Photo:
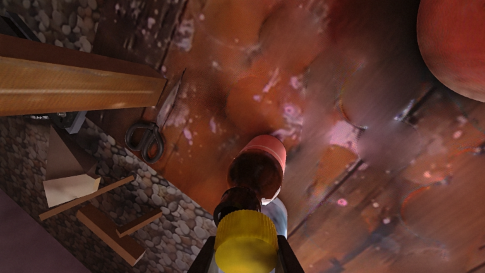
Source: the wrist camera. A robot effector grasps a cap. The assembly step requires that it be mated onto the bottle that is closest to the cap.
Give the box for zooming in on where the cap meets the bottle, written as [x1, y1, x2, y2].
[200, 153, 320, 273]
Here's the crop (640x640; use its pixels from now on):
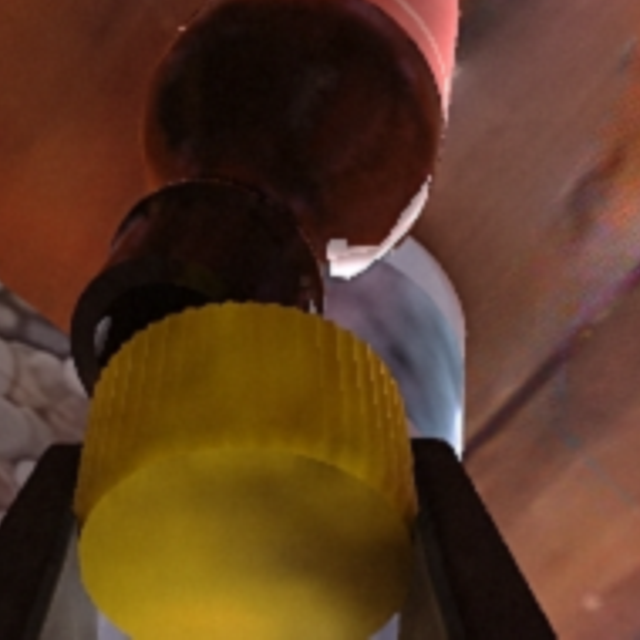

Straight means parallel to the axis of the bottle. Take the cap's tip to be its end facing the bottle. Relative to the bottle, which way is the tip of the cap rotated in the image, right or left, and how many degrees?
Left, 17 degrees

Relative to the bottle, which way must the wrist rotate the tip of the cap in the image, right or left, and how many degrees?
Right, 17 degrees

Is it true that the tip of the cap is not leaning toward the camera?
No

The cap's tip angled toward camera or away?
toward

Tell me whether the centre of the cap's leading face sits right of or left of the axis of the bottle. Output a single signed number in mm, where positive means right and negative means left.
8.9

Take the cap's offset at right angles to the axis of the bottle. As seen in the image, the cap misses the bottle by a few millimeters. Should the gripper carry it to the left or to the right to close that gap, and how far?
To the left, 8.9 mm

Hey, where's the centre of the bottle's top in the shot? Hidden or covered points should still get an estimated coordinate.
[176, 362]

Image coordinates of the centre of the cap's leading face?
[246, 420]

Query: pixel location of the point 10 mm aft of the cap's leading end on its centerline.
[246, 520]

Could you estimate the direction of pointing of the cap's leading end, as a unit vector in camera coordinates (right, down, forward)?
[0.03, -0.38, 0.93]

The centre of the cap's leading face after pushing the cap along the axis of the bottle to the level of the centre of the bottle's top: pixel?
[259, 383]
